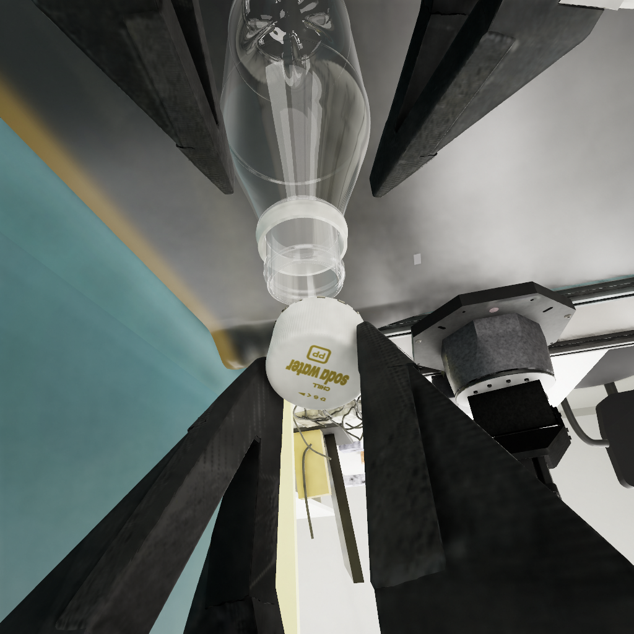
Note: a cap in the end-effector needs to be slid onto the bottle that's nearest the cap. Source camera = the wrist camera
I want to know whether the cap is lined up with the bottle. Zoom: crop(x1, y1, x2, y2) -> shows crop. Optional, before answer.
crop(210, 210, 410, 410)
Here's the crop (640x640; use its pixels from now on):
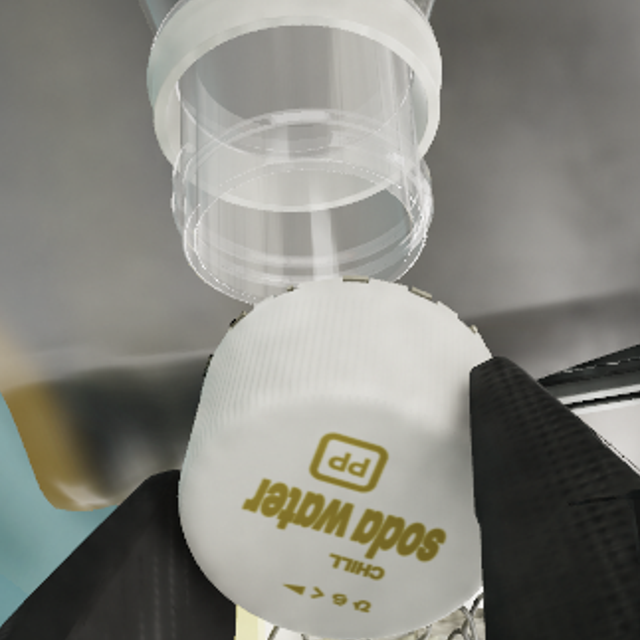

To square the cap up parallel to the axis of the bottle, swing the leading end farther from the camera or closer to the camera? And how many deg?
closer, 25.0°

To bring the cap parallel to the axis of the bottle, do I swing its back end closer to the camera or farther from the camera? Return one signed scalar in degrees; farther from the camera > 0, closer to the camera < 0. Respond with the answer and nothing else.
25.0

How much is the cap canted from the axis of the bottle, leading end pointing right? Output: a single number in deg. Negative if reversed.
6.5

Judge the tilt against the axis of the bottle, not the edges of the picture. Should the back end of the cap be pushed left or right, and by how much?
Right, 6.5°

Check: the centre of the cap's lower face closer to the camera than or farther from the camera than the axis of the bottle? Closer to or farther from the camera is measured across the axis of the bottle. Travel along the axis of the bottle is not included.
farther
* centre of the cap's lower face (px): (354, 406)
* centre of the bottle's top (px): (305, 242)
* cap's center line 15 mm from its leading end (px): (344, 503)
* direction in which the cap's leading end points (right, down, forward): [0.07, -0.54, 0.84]
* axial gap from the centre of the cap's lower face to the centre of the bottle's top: 13.6 mm
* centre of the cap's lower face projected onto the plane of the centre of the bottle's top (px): (345, 294)
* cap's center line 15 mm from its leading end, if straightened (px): (365, 545)
